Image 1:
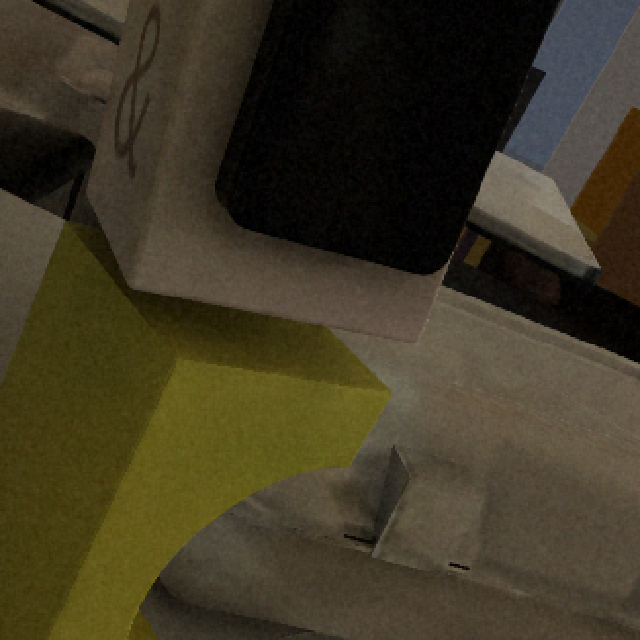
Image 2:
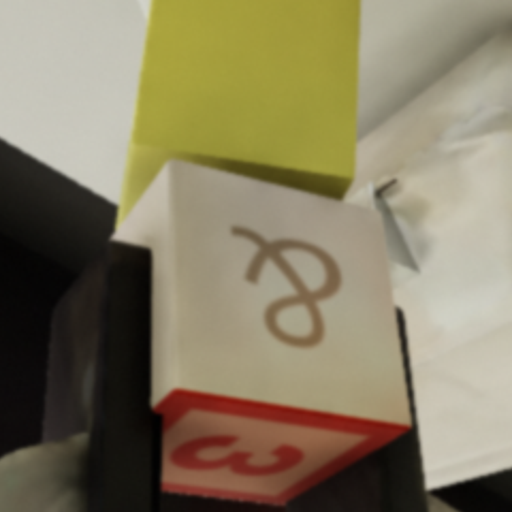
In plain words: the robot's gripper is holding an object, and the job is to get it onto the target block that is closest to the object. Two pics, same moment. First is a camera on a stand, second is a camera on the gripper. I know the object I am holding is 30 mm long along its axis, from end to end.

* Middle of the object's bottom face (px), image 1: [241, 266]
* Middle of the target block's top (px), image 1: [228, 305]
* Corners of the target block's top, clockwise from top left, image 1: [61, 216], [266, 266], [396, 395], [175, 359]
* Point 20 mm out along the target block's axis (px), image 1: [311, 132]
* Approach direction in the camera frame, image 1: [-0.42, 0.80, 0.42]
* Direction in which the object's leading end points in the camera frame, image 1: [-0.28, 0.87, 0.41]
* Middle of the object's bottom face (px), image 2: [226, 242]
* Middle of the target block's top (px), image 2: [225, 213]
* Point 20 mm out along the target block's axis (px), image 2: [212, 351]
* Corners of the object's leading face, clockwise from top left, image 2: [169, 154], [383, 208], [271, 311], [82, 273]
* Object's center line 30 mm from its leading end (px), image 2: [237, 456]
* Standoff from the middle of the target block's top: 0.0044 m
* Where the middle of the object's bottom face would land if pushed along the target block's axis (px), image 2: [229, 213]
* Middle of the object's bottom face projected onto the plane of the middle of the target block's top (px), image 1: [224, 302]
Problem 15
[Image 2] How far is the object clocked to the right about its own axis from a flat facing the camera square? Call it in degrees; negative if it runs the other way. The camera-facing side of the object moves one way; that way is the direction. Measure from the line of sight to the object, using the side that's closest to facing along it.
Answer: 28
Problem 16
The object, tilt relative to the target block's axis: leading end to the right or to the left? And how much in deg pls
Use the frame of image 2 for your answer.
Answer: Left, 7°
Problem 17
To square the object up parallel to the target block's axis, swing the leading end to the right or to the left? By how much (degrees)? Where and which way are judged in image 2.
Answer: Right, 7°
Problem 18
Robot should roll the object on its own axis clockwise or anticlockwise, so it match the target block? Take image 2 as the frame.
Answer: anticlockwise
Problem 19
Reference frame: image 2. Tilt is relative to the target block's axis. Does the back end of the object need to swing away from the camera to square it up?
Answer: Yes
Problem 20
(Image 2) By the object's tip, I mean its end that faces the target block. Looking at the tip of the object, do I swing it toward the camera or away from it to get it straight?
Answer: Toward
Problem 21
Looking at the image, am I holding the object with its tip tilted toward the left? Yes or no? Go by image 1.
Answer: No
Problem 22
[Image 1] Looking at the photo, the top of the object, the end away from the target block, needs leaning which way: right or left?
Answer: right
